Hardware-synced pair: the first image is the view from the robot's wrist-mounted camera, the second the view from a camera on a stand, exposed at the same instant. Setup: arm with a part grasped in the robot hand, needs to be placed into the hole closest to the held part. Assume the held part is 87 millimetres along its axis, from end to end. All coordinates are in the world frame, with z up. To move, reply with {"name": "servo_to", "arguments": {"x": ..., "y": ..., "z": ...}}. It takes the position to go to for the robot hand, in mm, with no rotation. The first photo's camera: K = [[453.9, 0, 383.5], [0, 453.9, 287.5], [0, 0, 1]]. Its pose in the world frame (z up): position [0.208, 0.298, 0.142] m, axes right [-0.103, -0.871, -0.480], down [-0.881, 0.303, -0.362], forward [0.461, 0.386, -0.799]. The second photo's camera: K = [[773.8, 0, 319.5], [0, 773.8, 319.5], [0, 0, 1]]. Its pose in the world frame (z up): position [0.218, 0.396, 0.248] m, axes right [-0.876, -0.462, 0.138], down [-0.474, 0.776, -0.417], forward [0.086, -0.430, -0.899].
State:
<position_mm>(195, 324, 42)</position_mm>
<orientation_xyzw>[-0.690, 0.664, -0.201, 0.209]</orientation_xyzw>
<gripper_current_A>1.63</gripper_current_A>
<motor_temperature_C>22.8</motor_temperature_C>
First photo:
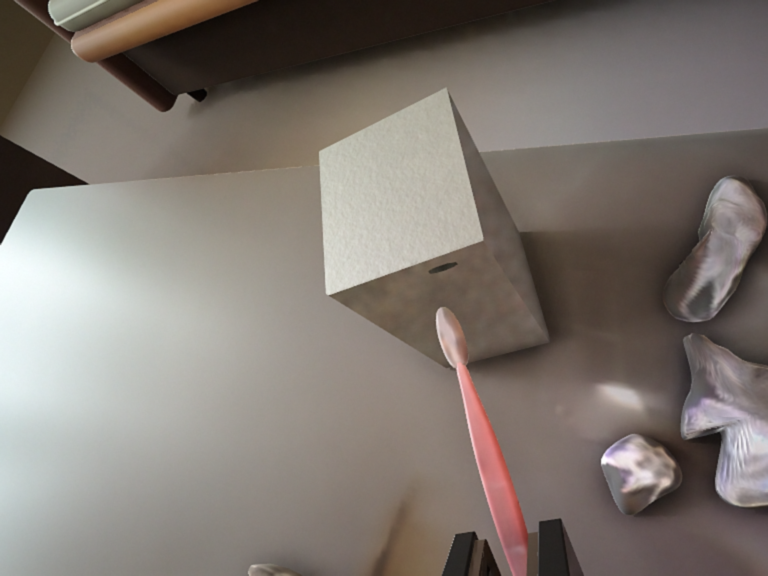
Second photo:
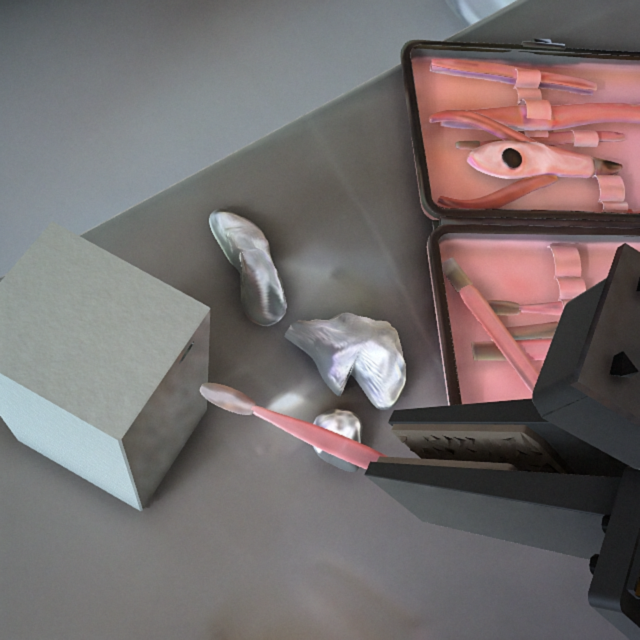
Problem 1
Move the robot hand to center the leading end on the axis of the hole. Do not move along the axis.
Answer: {"name": "servo_to", "arguments": {"x": 195, "y": 319, "z": 49}}
